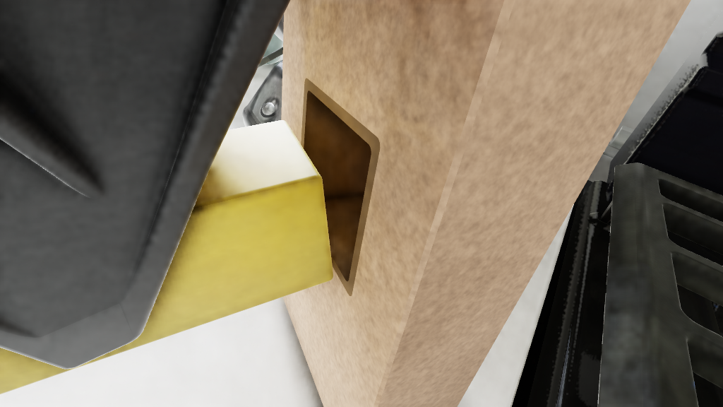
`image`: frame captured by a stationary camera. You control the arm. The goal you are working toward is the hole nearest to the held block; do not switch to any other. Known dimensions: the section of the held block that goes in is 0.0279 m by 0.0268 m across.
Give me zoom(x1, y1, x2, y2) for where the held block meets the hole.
zoom(130, 30, 490, 390)
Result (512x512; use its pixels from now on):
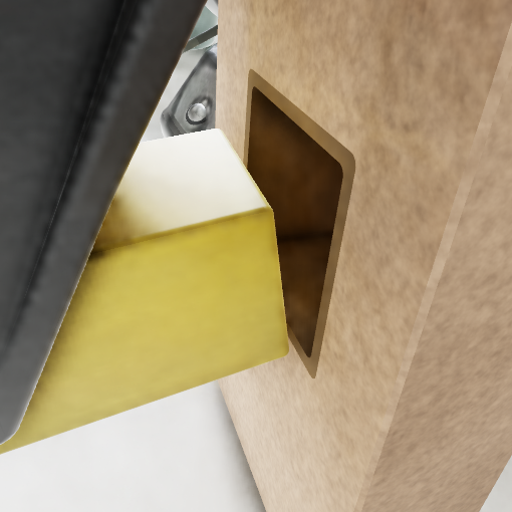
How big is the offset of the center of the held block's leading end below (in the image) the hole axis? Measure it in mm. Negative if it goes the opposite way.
2.8
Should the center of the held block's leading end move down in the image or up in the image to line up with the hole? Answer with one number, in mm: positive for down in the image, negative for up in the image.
-2.8
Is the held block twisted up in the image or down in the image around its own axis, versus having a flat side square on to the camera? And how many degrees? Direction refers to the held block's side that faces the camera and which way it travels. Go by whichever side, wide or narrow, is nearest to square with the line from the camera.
down, 35.6 deg
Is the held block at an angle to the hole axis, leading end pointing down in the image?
no
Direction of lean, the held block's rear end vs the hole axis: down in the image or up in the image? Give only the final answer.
down
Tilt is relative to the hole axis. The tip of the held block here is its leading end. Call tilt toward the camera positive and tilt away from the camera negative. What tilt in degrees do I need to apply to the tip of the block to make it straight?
-8.5°
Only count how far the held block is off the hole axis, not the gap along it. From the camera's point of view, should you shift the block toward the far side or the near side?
The near side
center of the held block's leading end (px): (255, 237)
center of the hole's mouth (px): (280, 216)
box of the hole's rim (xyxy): [242, 84, 345, 361]
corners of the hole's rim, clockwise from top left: (252, 84), (345, 167), (310, 361), (242, 245)
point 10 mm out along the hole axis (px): (215, 223)
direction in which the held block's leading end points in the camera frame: [0.92, -0.26, 0.30]
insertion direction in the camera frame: [0.89, -0.13, 0.45]
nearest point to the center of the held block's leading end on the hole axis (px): (261, 218)
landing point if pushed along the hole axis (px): (274, 235)
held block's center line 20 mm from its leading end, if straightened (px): (118, 254)
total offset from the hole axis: 4.6 mm
